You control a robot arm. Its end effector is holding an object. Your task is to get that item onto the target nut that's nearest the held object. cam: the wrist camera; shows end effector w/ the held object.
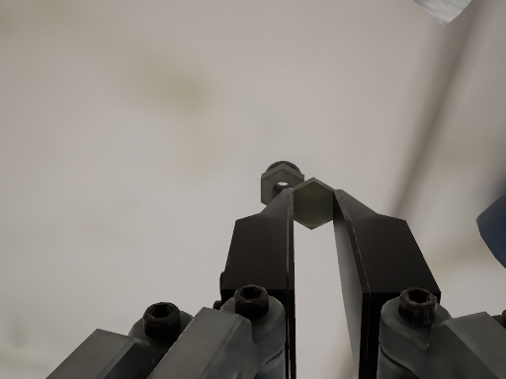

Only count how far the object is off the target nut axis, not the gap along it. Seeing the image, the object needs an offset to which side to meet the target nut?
The left

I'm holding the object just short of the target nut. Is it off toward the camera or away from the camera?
It's off toward the camera.

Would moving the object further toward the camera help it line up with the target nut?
No
